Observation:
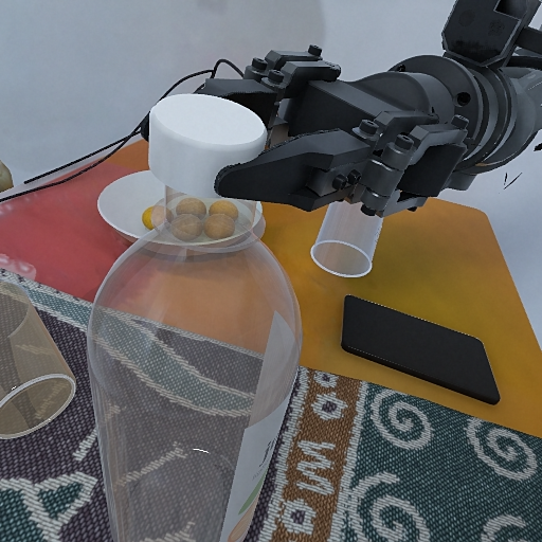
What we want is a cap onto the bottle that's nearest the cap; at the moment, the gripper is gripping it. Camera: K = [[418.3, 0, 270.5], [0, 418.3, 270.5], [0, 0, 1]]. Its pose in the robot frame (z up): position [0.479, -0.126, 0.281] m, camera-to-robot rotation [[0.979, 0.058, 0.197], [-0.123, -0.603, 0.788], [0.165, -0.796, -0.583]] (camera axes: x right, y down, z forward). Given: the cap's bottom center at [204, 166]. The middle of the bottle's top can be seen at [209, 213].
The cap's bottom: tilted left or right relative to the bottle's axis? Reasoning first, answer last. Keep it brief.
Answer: Bottom at [204, 166]
10 mm back along its center line: [208, 135]
If it were straight, that would be at [207, 133]
The difference has a component of 1.5 px right
At about 3.57 px/mm, that's 1.5 / 3.57 = 0.4 mm
Its top leans asin(0.4 / 10) = 2° that way, so its bottom points left
Answer: Left

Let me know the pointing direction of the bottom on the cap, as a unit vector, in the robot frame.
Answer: [-0.04, 0.12, -0.99]

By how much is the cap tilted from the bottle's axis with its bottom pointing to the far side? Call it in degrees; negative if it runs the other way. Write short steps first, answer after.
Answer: Bottom at [204, 166]
10 mm back along its center line: [208, 135]
If it were straight, that would be at [207, 133]
The difference has a component of 1.4 px to the near side
At about 1.21 px/mm, that's 1.4 / 1.21 = 1.2 mm
Its top leans asin(1.2 / 10) = 7° that way, so its bottom points to the far side
Answer: +7

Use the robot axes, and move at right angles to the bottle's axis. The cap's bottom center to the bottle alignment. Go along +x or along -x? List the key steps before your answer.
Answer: Move right ≈ 2.8 mm, along [1.00, -0.04, 0.00]
Move to the far side ≈ 1.5 mm, along [0.04, 1.00, 0.00]
x: 2.8 × 1.0 + 1.5 × 0.04 = 2.9 mm
Answer: +x

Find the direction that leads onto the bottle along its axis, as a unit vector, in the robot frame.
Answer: [0.00, 0.00, -1.00]

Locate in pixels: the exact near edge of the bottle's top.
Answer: [207, 244]

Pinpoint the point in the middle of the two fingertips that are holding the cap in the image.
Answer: [177, 155]

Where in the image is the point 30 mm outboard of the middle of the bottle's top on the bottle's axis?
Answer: [218, 121]

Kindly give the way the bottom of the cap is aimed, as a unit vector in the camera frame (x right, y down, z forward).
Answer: [-0.21, 0.71, 0.67]

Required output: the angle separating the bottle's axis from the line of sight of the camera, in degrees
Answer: 61°

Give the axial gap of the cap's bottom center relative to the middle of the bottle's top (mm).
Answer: 16.5 mm

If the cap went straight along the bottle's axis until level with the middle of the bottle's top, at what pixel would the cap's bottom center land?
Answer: [201, 215]
